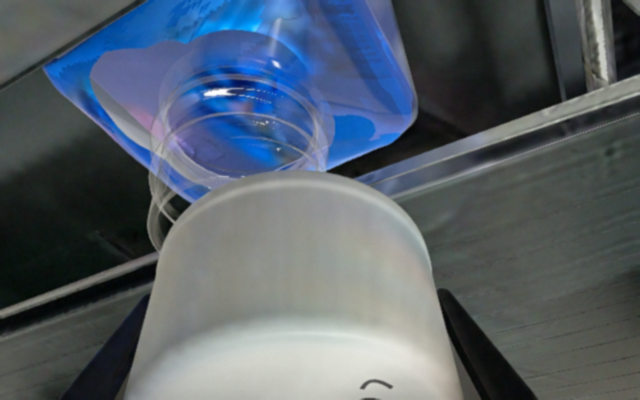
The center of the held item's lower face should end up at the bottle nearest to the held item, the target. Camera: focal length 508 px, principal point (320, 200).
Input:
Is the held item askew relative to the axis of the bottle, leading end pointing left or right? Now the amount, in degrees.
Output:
right, 1 degree
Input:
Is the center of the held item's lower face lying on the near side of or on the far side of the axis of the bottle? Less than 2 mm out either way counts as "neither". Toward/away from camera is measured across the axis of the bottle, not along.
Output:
near side
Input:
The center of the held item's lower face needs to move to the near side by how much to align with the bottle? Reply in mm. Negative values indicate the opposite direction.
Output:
-11.2
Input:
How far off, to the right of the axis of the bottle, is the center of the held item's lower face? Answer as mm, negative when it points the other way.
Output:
10.1
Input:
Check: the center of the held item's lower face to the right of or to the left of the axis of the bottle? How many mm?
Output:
right, 10.1 mm
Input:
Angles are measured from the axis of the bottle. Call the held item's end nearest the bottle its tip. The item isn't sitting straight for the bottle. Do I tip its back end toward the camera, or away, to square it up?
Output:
Away
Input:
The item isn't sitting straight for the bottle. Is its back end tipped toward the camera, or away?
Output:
Toward
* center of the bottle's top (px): (237, 237)
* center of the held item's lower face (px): (295, 280)
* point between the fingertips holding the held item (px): (305, 324)
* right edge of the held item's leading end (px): (425, 286)
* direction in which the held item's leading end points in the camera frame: [-0.04, -0.59, 0.81]
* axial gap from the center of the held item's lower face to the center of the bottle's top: 16.6 mm
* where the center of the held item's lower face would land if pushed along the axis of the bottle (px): (295, 200)
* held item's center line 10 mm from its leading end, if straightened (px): (295, 340)
